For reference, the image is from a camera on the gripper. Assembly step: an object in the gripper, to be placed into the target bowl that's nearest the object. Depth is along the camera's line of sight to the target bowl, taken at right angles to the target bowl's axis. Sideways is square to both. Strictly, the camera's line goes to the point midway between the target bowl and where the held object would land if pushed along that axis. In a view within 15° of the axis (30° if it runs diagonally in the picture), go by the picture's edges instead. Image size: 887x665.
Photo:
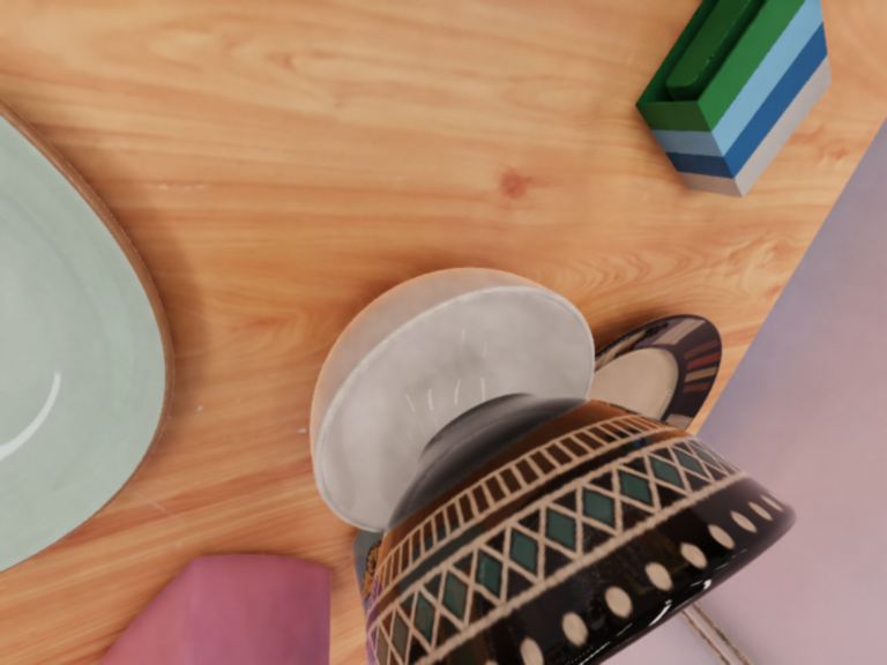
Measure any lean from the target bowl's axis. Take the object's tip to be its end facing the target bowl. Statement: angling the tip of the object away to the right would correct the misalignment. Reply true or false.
false
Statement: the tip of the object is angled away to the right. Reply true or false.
true
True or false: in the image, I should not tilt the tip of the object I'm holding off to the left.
False
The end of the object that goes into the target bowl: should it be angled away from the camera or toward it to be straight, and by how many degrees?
Away from the camera, 9.6°
